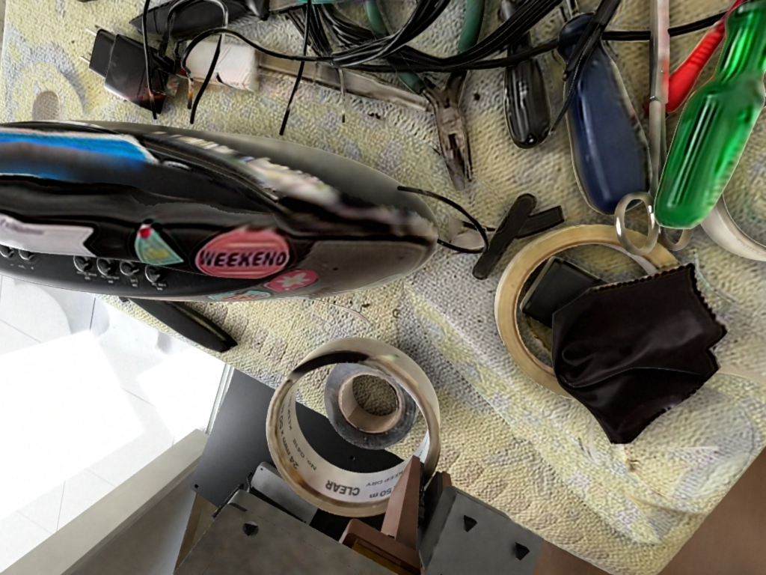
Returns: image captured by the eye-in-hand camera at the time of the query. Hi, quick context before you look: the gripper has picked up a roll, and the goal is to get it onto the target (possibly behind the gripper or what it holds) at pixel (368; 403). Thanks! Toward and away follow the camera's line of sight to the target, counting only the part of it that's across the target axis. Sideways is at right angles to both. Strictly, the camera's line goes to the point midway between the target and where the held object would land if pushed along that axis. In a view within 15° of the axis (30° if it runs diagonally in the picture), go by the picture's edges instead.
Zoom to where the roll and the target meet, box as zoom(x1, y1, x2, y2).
zoom(230, 270, 490, 530)
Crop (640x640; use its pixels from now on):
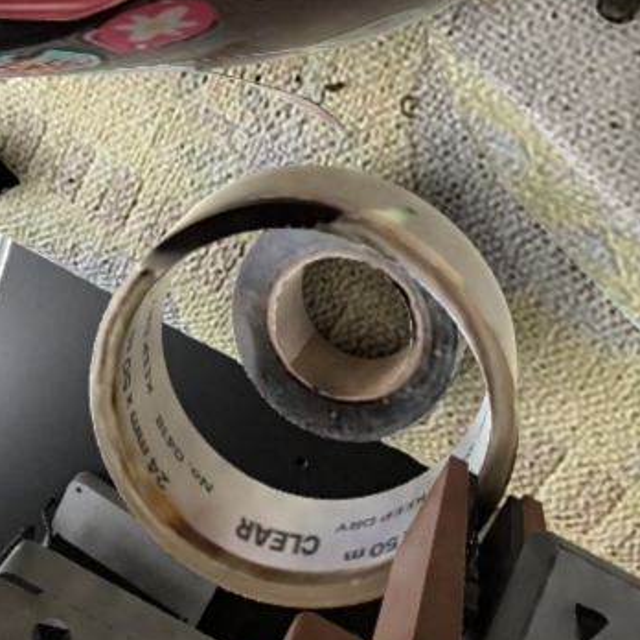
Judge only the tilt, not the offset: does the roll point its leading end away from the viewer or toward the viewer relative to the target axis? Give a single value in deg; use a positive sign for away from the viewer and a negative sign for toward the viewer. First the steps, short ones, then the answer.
If it were straight, the roll would be seen about 34° from end-on
It's seen about 29° from end-on
Its back end leans 34 - 29 = 5° toward the viewer, so its leading end points away from the viewer
Answer: +5
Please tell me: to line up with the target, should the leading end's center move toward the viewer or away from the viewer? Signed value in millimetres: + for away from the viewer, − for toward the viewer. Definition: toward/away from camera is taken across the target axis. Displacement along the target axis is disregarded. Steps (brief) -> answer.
Leading end at [322, 345], target at [341, 328]
Gap along the axis ≈ 30.9 mm
Pushed straight on, it lands at [356, 290]
Its miss has a component of 39.9 px toward the viewer
Scale that way ≈ 3.15 px/mm
Offset = 39.9 / 3.15 = 12.7 mm
Answer: +12.7
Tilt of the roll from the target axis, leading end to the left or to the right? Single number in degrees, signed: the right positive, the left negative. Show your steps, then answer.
Leading end at [322, 345]
20 mm back along its center line: [306, 389]
If it were straight, that would be at [296, 390]
The difference has a component of 8.3 px to the right
At about 4.51 px/mm, that's 8.3 / 4.51 = 1.8 mm
Its back end leans asin(1.8 / 20) = 5° that way, so its leading end points to the left
Answer: -5
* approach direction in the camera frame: [0.24, -0.17, 0.96]
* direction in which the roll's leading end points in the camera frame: [0.12, -0.14, 0.98]
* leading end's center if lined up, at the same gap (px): [306, 388]
